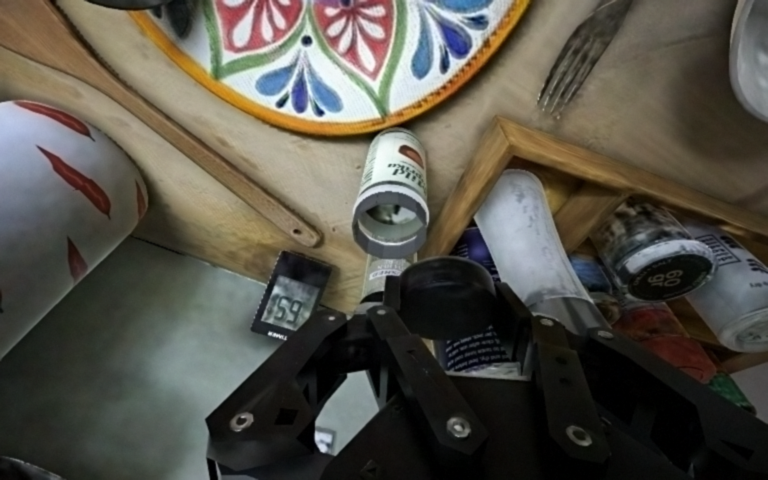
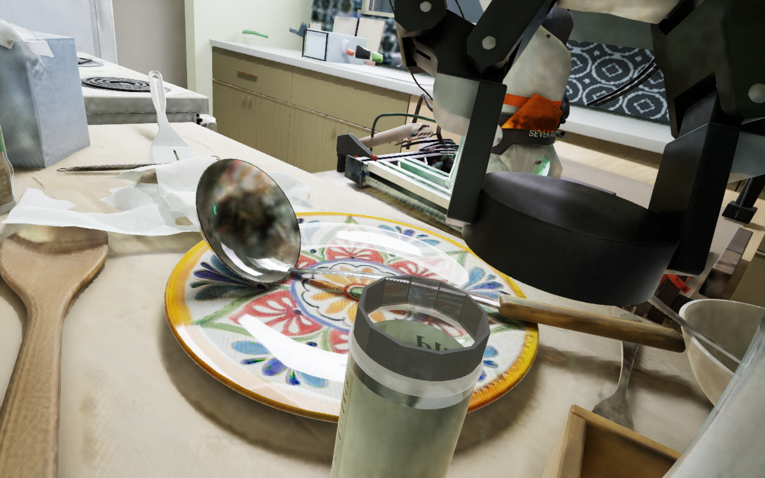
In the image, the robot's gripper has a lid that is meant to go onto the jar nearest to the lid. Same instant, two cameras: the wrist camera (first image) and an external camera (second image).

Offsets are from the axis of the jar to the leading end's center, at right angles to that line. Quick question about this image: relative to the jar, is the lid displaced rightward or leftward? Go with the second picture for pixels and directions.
It's displaced rightward.
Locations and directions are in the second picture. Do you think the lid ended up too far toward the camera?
Yes
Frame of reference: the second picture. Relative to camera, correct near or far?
Far
